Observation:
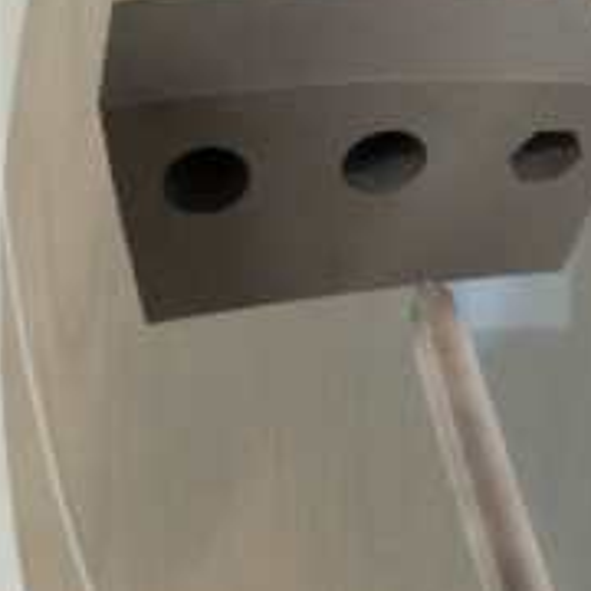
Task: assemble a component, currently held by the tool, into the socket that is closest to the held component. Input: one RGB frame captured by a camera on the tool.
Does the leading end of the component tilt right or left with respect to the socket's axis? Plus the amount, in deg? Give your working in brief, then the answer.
Leading end at [421, 274]
20 mm back along its center line: [481, 473]
If it were straight, that would be at [484, 472]
The difference has a component of 3.2 px left
At about 12.72 px/mm, that's 3.2 / 12.72 = 0.3 mm
Its back end leans asin(0.3 / 20) = 1° that way, so its leading end points right
Final answer: 1 degree right
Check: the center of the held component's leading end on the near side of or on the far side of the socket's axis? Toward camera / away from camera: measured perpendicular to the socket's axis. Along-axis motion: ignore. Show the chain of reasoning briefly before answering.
Leading end at [421, 274], socket at [384, 163]
Gap along the axis ≈ 16.7 mm
Pushed straight in, it lands at [385, 152]
Its miss has a component of 10.4 px to the near side
Scale that way ≈ 6.72 px/mm
Offset = 10.4 / 6.72 = 1.5 mm
Final answer: Near side
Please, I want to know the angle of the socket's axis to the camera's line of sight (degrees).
45
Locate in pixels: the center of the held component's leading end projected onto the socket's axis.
[420, 284]
